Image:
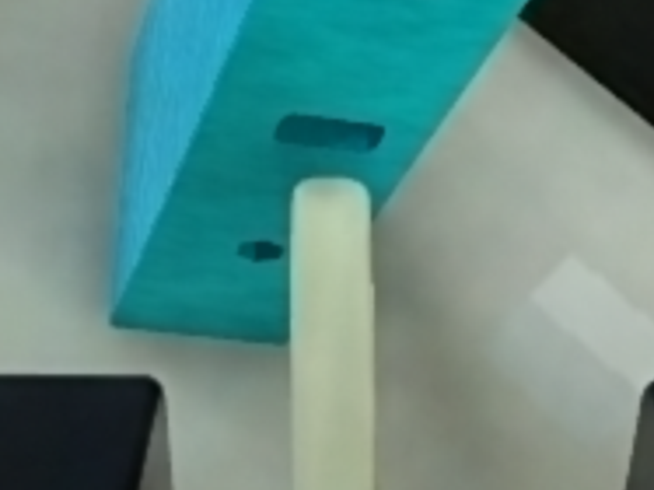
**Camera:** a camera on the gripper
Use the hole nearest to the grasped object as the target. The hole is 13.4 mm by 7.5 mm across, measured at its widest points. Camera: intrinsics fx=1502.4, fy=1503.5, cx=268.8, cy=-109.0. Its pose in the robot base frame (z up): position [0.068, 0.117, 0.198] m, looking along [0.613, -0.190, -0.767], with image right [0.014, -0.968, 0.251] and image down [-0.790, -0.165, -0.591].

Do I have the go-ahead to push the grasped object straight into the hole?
Not yet. Twist the grasped object 14° clockwise, as seen from its rear end. Then guide it straight in.
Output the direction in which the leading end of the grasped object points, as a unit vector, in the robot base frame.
[1.00, 0.01, 0.02]
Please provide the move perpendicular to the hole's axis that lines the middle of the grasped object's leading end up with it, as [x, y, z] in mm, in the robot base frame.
[0.0, 0.0, -0.4]
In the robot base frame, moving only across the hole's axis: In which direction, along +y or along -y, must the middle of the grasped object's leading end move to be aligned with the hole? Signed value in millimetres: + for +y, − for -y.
0
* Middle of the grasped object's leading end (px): (330, 181)
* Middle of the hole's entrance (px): (329, 133)
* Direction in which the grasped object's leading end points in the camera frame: [0.01, -0.80, 0.59]
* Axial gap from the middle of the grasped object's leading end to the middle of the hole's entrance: 7 mm
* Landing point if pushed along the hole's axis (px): (329, 132)
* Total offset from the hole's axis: 0 mm
